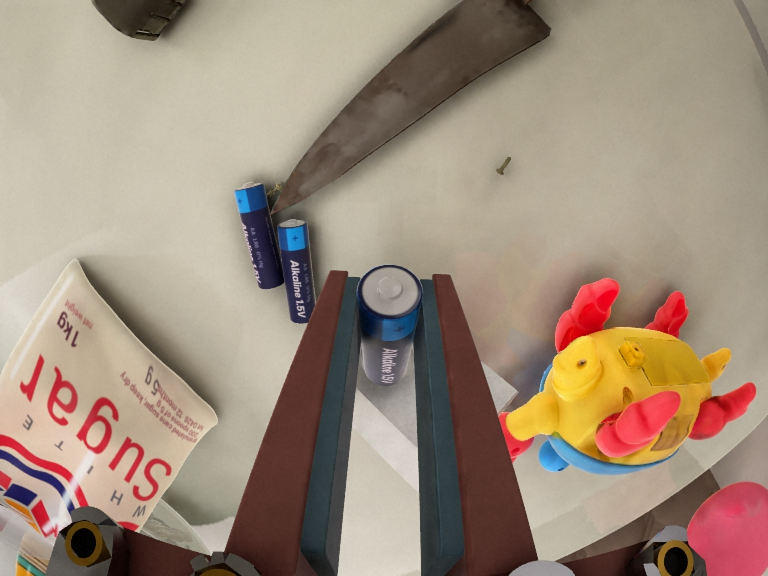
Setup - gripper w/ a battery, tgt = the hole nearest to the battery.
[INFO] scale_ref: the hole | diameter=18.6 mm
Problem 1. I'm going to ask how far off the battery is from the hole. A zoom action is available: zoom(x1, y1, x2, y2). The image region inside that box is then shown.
zoom(260, 210, 470, 420)
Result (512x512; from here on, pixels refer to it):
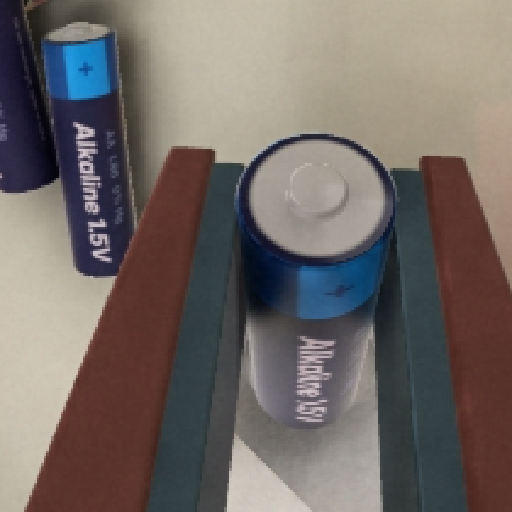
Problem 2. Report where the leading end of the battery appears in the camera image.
(305, 380)
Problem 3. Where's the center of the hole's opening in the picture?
(310, 358)
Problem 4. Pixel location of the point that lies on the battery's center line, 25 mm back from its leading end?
(310, 307)
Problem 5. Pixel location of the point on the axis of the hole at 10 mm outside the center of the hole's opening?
(312, 322)
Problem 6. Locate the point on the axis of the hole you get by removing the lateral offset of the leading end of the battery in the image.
(310, 347)
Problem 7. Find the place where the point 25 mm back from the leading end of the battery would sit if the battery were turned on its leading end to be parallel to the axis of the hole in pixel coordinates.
(310, 277)
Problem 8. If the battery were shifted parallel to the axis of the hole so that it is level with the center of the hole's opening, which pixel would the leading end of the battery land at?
(305, 391)
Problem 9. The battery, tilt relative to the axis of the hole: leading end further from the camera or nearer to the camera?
Further
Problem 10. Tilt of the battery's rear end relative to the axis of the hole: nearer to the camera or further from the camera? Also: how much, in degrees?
9° nearer
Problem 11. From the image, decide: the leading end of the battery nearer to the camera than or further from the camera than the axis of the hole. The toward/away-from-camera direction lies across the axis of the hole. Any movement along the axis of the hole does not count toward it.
Nearer
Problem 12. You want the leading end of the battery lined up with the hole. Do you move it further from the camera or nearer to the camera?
Further
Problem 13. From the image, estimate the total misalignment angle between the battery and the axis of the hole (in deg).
9
